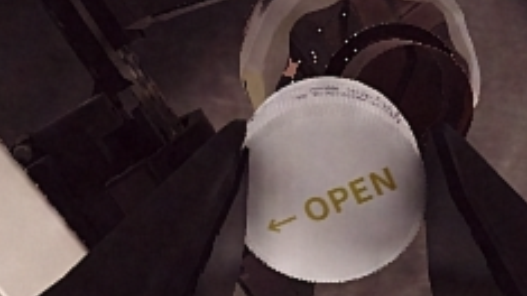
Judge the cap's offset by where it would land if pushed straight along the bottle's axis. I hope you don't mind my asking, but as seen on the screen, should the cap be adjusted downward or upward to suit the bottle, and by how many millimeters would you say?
Upward, 7.1 mm

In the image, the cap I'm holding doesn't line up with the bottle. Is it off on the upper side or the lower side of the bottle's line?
lower

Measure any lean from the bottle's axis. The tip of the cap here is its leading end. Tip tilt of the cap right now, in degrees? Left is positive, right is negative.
-8°

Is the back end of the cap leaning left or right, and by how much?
Left, 8°

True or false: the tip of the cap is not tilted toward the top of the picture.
False

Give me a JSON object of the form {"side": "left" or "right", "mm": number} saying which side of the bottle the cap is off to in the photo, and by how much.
{"side": "left", "mm": 16.5}
